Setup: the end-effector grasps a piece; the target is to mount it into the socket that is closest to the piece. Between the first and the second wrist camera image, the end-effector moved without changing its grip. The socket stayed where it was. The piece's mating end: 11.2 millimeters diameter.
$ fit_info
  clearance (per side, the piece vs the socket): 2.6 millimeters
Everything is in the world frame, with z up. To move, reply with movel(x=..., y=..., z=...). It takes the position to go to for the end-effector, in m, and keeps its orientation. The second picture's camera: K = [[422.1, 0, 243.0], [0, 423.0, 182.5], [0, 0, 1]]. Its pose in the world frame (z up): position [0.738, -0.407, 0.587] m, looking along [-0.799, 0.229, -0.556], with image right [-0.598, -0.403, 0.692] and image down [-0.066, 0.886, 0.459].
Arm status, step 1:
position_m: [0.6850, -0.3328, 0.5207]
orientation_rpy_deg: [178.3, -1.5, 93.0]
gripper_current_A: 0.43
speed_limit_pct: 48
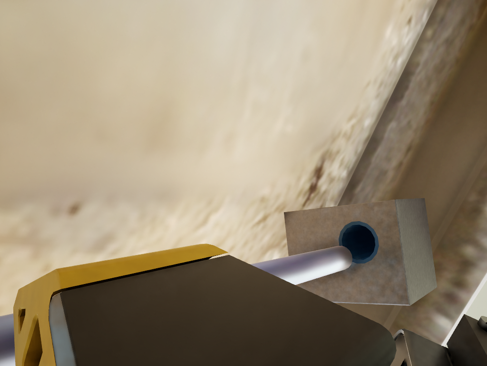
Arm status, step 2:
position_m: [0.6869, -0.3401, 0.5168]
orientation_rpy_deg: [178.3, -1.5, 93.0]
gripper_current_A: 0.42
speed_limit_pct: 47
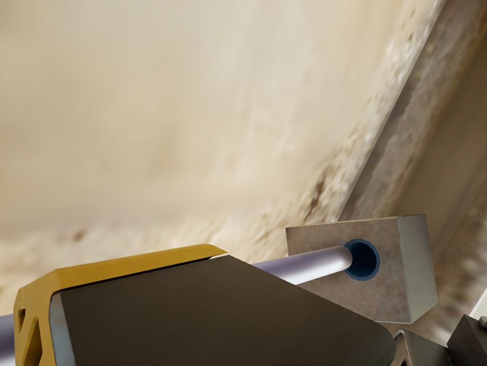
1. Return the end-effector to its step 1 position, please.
movel(x=0.6850, y=-0.3328, z=0.5207)
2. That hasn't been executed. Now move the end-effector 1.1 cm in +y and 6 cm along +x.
movel(x=0.7469, y=-0.3291, z=0.5168)
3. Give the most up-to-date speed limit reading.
47%
